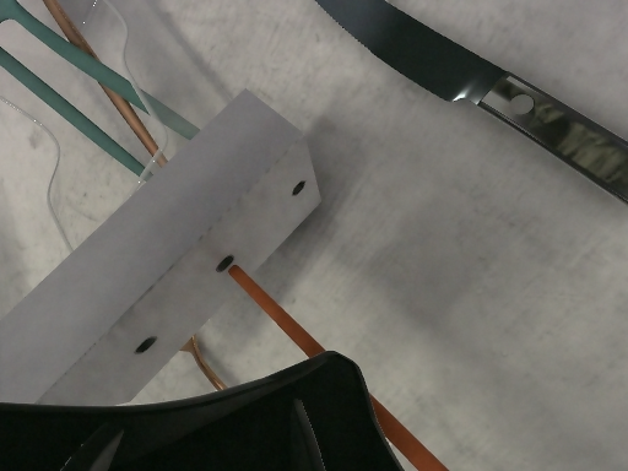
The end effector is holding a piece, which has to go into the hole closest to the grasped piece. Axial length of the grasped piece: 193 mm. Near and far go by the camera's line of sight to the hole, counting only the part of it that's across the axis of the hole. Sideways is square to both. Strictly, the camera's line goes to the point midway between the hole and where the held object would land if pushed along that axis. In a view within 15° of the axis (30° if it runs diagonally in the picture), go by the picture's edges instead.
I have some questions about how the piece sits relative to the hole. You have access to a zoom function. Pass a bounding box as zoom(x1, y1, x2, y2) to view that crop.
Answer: zoom(180, 210, 310, 340)
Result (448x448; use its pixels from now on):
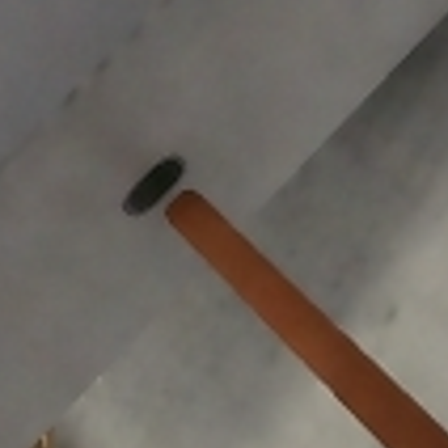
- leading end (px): (178, 201)
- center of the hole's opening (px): (155, 186)
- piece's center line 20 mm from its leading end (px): (299, 323)
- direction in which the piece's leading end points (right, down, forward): [-0.72, -0.63, 0.29]
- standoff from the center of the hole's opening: 2.3 mm
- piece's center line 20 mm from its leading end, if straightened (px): (301, 322)
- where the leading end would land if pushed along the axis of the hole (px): (165, 188)
